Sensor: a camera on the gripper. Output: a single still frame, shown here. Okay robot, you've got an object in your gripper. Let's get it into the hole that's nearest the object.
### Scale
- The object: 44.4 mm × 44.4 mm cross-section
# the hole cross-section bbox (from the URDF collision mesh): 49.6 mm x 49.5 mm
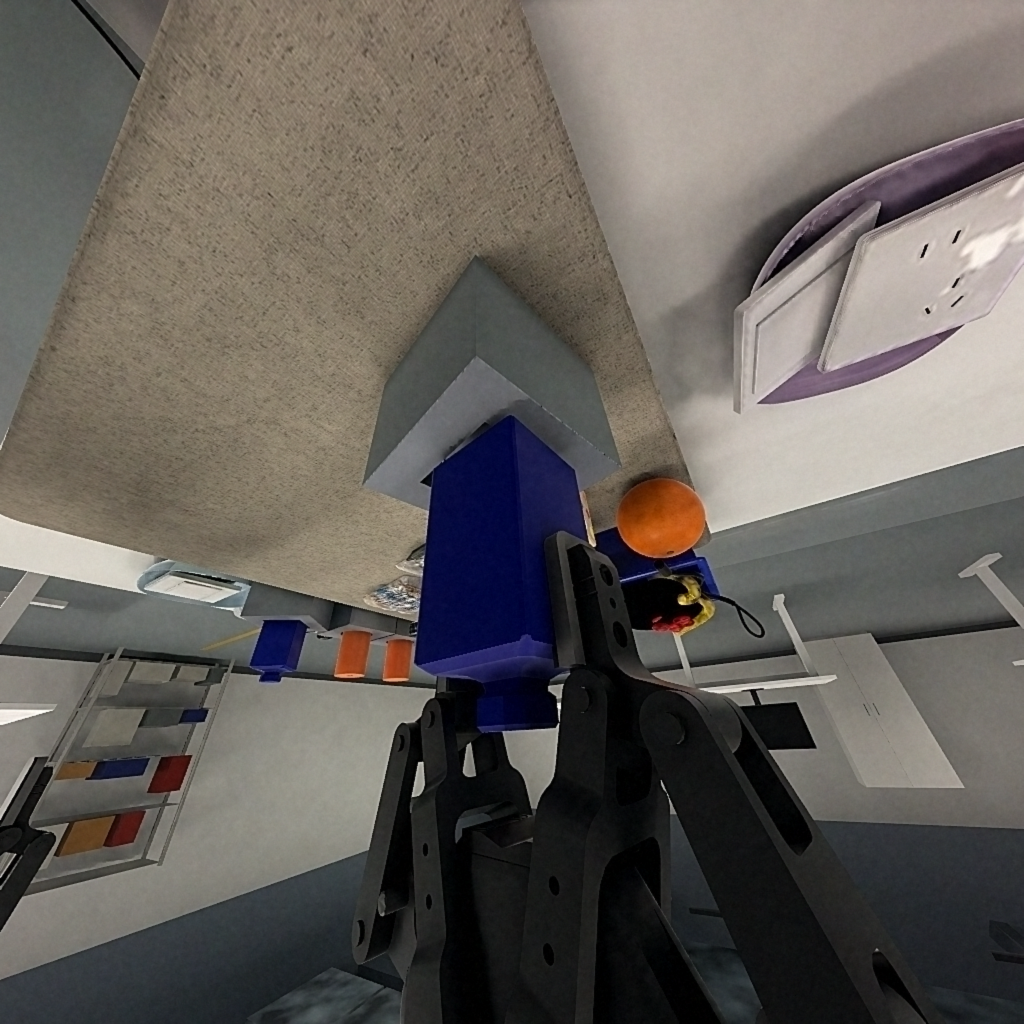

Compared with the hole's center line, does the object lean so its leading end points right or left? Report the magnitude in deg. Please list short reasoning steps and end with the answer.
Leading end at (505, 469)
50 mm back along its center line: (511, 577)
If it were straight, that would be at (512, 578)
The difference has a component of 1.0 px left
At about 2.83 px/mm, that's 1.0 / 2.83 = 0.4 mm
Its tail end leans asin(0.4 / 50) = 0° that way
So: 0°
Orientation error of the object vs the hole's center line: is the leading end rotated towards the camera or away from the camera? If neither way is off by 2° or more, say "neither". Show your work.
If it were straight, the object would be seen about 50° from end-on
It's seen about 50° from end-on
Its tail end leans 50 - 50 = 0°
So: neither
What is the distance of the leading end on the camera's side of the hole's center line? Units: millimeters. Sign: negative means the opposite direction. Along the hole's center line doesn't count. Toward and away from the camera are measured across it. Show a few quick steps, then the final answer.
Leading end at (505, 469), hole at (492, 477)
Gap along the axis ≈ 6.8 mm
Pushed straight in, it lands at (504, 457)
Its miss has a component of 19.3 px towards the camera
Scale that way ≈ 1.42 px/mm
Offset = 19.3 / 1.42 = 13.6 mm
So: 13.6
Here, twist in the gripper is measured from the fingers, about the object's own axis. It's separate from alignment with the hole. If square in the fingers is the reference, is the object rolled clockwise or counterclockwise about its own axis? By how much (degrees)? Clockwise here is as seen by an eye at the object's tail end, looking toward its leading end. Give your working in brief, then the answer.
Across its leading end, its midline runs from (469, 490) to (547, 443)
Square in the fingers, that would run from (473, 492) to (543, 441)
So it's rolled about 6° clockwise
So: 6° clockwise
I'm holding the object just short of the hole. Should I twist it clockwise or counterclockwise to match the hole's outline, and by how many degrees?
Counterclockwise, 6 degrees.
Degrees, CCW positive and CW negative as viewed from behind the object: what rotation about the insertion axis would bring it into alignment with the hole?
6°
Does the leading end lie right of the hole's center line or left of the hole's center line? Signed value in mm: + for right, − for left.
6.1
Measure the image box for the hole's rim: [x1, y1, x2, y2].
[419, 421, 565, 515]
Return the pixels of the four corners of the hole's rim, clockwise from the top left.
(419, 482), (484, 421), (565, 472), (497, 515)
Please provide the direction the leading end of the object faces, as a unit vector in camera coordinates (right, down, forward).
[-0.05, -0.84, 0.55]
